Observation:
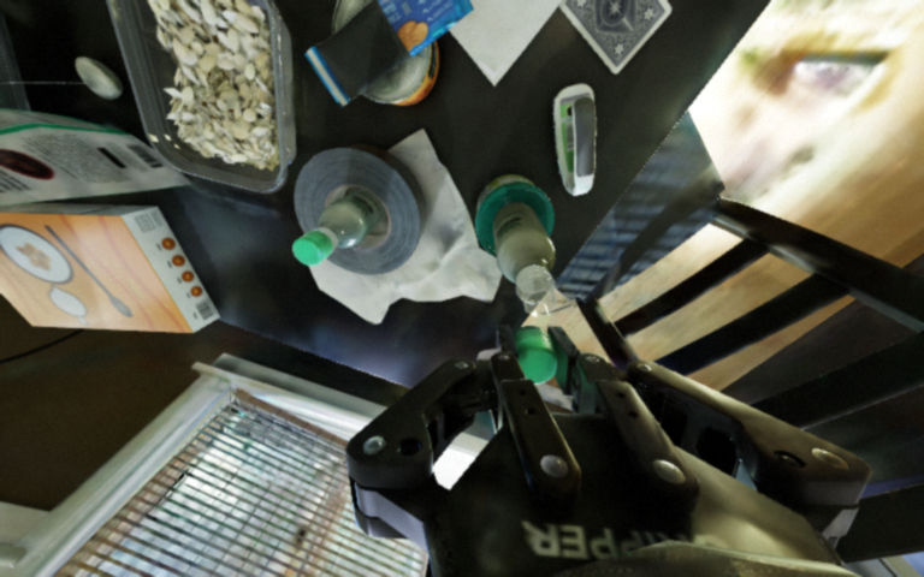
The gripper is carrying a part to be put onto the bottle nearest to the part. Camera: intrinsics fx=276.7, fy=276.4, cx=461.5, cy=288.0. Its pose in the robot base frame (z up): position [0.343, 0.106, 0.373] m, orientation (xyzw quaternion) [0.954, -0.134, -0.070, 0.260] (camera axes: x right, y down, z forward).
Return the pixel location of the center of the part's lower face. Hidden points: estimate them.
(528, 343)
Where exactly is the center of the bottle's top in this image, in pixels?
(540, 303)
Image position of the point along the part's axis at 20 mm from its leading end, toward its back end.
(534, 366)
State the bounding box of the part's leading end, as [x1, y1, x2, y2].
[506, 325, 550, 360]
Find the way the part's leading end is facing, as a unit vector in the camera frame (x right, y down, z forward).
[0.06, -0.43, 0.90]
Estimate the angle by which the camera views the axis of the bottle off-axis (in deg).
36°
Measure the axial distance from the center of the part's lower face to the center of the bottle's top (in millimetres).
17.1 mm
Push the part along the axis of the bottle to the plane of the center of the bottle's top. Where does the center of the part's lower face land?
(524, 325)
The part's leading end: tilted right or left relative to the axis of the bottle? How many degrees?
left, 2°
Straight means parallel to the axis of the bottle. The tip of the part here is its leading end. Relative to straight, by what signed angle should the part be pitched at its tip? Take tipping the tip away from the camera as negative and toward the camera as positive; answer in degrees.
+5°
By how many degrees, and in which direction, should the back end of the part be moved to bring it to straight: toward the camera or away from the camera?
5°, away from the camera
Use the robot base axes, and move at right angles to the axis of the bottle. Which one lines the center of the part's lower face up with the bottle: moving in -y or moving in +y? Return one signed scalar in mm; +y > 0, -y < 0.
+14.3
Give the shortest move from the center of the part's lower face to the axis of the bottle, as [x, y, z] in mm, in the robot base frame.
[12.3, 14.3, 0.0]
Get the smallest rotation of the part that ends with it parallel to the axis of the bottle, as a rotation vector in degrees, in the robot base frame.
[5, -2, 0]
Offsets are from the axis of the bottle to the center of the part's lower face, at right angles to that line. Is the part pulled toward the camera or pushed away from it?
pushed
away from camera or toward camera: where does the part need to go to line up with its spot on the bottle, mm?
toward camera, 13.9 mm
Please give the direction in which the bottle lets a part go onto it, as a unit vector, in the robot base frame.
[0.00, 0.00, -1.00]
